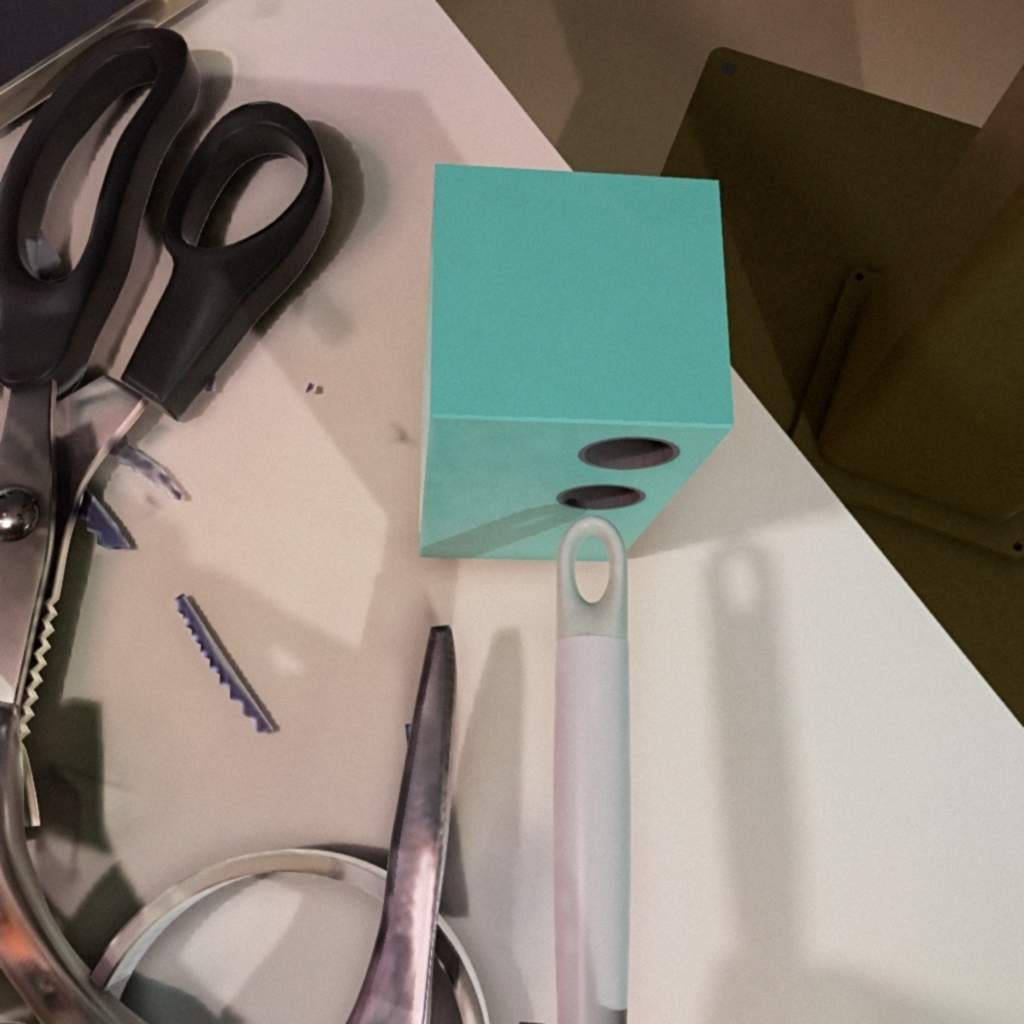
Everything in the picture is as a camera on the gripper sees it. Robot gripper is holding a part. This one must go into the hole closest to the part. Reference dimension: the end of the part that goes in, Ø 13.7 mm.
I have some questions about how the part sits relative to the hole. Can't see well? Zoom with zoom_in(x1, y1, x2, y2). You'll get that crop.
zoom_in(270, 370, 660, 760)
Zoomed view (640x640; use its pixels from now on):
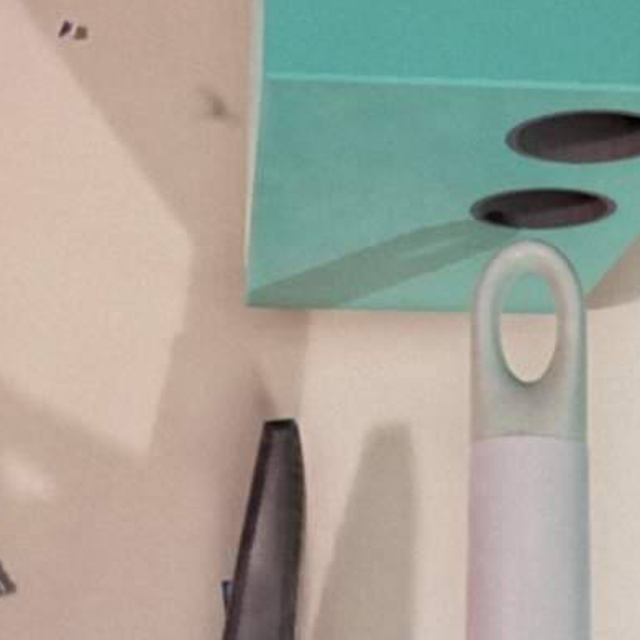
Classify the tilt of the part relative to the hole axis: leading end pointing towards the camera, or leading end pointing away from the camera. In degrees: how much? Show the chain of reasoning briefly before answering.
If it were straight, the part would be seen about 74° from end-on
It's seen about 71° from end-on
Its rear end leans 74 - 71 = 3° towards the camera, so its leading end points away from the camera
Answer: away, 3 degrees
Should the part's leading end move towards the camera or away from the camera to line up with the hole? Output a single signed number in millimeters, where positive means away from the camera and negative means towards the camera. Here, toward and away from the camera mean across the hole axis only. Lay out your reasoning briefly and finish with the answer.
Leading end at (528, 241), hole at (543, 209)
Gap along the axis ≈ 3.8 mm
Pushed straight in, it lands at (527, 210)
Its miss has a component of 0.8 px away from the camera
Scale that way ≈ 2.43 px/mm
Offset = 0.8 / 2.43 = 0.3 mm
Answer: -0.3
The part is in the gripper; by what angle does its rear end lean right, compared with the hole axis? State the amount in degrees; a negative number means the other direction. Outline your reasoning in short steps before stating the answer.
Leading end at (528, 241)
30 mm back along its center line: (528, 495)
If it were straight, that would be at (534, 497)
The difference has a component of 5.4 px left
At about 8.95 px/mm, that's 5.4 / 8.95 = 0.6 mm
Its rear end leans asin(0.6 / 30) = 1° that way, so its leading end points right
Answer: -1
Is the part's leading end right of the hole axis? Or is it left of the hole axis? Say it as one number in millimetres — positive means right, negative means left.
-1.8
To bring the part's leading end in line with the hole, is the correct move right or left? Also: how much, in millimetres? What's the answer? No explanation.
right, 1.8 mm
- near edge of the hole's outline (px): (542, 189)
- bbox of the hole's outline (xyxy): [477, 190, 608, 227]
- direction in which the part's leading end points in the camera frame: [0.02, -0.94, 0.33]
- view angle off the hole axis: 73 degrees
